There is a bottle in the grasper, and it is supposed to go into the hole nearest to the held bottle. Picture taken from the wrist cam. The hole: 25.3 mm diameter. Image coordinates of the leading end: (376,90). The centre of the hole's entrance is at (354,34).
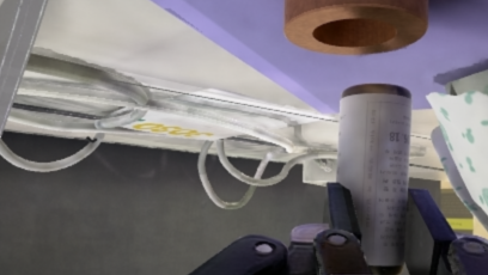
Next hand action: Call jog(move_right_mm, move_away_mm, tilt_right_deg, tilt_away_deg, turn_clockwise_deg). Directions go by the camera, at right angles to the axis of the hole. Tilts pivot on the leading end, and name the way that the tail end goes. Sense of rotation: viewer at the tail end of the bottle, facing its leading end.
jog(-7.4, -19.4, 2, 0, 0)
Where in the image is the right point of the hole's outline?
(397,32)
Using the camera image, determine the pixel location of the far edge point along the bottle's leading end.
(375,98)
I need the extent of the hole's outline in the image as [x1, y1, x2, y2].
[312, 18, 396, 47]
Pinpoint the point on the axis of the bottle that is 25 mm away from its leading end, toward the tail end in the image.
(372,164)
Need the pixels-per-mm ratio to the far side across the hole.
1.1
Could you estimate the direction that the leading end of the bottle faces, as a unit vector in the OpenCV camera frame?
[0.05, -1.00, 0.01]
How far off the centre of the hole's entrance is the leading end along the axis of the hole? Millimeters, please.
12.8 mm
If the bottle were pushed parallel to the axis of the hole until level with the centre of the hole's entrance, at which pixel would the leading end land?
(377,52)
